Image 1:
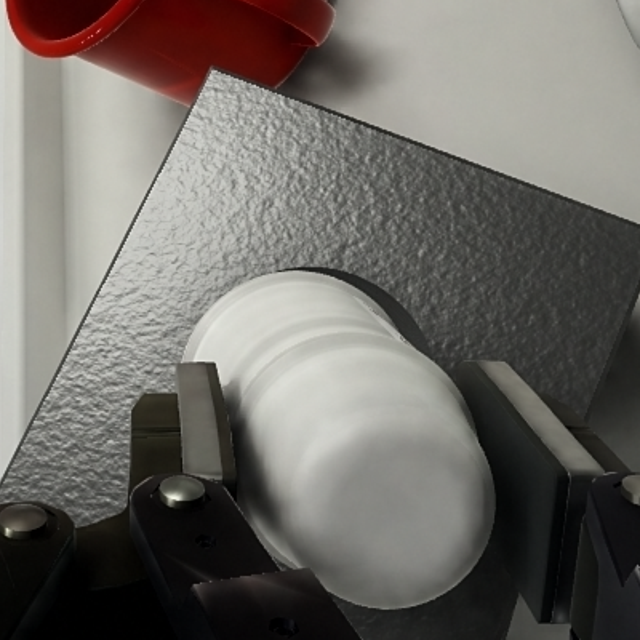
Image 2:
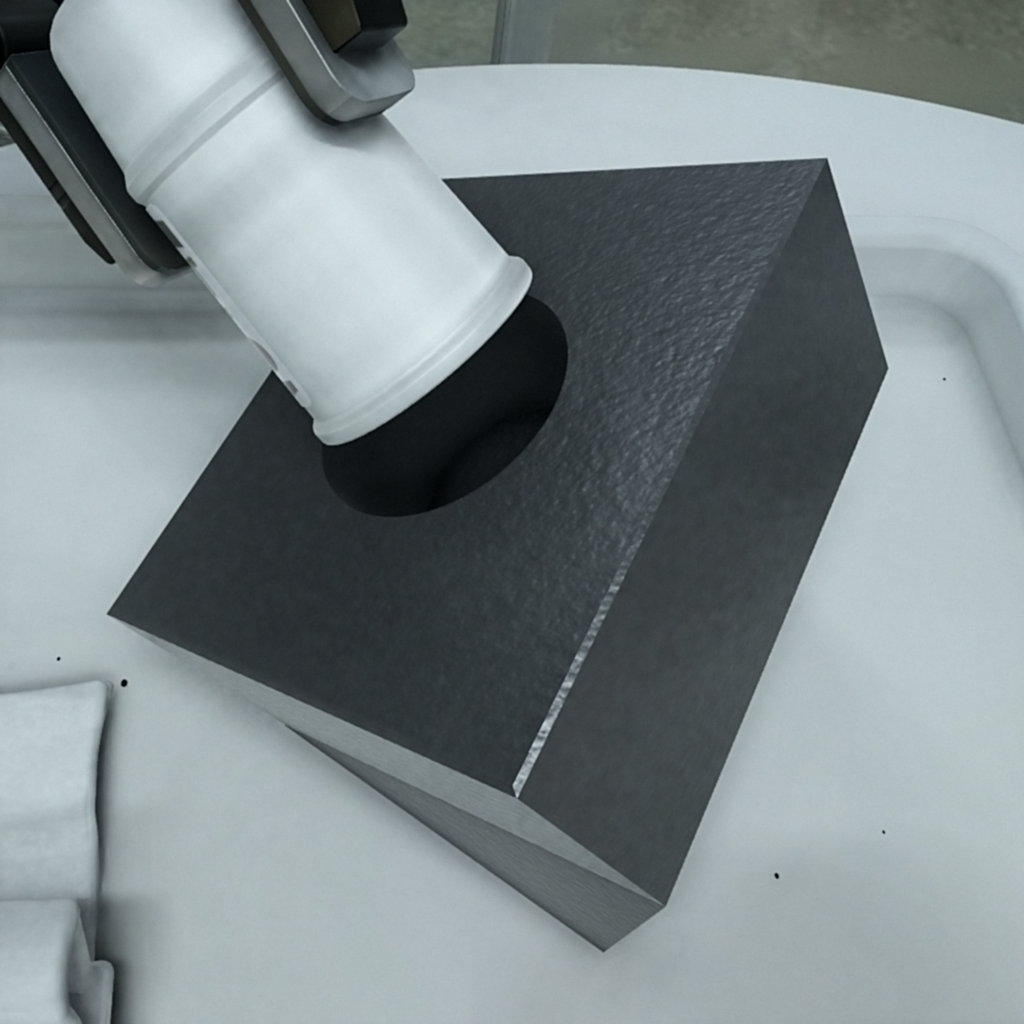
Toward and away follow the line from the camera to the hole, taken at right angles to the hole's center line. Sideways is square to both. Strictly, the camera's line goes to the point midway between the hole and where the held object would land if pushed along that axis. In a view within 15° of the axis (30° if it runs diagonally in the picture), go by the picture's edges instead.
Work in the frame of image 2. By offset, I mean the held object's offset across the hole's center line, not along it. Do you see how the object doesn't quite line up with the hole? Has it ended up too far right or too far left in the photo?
It's ended up too far right.
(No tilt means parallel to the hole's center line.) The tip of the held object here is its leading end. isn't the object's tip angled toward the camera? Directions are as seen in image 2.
yes
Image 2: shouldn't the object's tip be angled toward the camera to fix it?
no
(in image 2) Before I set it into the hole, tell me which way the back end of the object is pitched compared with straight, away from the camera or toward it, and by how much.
Away from the camera by 24°
